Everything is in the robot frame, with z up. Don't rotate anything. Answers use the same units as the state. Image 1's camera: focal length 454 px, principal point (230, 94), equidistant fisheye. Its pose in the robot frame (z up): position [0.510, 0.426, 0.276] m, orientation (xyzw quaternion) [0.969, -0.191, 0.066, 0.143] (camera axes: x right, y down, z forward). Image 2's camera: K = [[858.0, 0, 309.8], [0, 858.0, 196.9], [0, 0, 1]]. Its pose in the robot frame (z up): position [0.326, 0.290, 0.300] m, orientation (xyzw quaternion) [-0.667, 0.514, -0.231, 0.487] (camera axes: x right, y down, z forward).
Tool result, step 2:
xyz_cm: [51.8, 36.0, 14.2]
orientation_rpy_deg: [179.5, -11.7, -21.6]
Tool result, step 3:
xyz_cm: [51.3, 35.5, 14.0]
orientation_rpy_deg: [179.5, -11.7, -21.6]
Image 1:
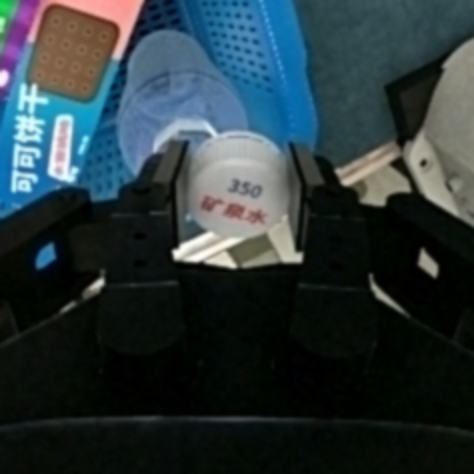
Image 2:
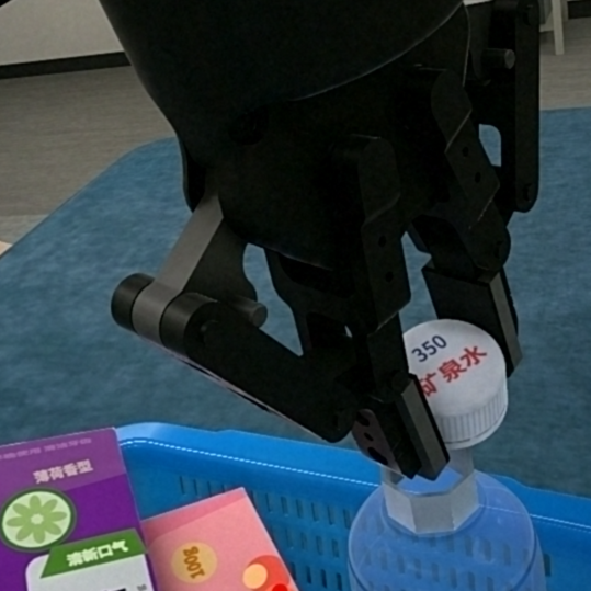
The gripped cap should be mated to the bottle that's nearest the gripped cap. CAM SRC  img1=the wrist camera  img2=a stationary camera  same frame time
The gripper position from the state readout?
[51.3, 35.5, 14.0]
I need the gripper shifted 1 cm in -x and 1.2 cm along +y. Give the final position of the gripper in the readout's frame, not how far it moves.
[50.3, 36.7, 14.0]
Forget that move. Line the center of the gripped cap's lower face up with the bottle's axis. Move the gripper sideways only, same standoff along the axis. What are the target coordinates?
[49.9, 35.9, 14.0]
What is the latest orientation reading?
[179.5, -11.7, -21.6]
